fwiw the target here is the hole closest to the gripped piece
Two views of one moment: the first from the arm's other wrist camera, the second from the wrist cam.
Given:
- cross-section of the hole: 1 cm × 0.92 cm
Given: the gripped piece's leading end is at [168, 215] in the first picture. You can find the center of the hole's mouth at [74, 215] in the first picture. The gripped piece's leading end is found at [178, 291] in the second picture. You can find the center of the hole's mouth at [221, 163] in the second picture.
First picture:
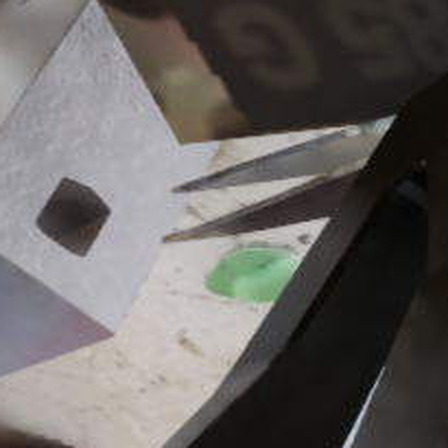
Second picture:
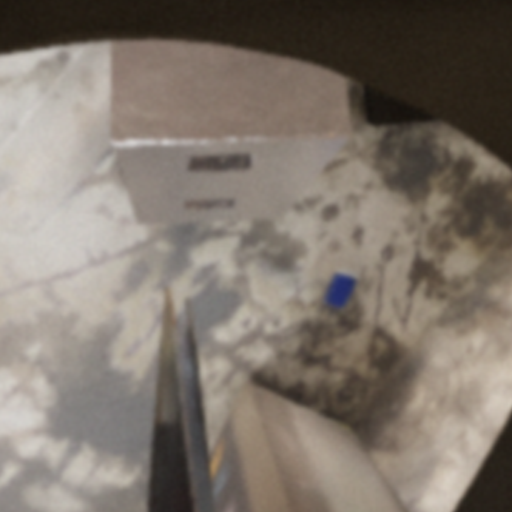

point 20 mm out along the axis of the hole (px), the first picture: [139, 183]
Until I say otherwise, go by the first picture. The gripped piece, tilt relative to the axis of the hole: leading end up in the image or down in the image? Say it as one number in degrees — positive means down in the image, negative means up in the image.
-4
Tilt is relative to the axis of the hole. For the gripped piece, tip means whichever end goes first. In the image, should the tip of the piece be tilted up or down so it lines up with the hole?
down
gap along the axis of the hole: 17.8 mm
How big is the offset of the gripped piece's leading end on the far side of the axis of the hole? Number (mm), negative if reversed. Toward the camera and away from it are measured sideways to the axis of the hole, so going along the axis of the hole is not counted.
+3.3
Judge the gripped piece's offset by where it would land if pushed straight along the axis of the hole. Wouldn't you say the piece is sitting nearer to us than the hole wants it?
No
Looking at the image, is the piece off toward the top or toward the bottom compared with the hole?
It's off toward the bottom of the image.
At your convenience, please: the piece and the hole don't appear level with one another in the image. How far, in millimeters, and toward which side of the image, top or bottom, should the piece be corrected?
Toward the top, 5.8 mm
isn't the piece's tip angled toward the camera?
no
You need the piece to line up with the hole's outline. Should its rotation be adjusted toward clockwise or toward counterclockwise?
It should be adjusted toward clockwise.
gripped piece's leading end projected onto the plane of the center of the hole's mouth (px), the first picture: [109, 242]
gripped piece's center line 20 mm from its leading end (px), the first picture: [233, 199]
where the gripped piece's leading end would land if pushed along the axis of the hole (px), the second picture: [174, 164]
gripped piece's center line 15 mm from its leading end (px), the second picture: [180, 401]
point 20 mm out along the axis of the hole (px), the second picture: [227, 305]
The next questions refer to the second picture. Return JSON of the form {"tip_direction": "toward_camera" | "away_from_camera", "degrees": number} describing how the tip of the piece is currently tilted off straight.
{"tip_direction": "away_from_camera", "degrees": 8}
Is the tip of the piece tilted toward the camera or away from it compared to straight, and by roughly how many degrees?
Away from the camera, 8°
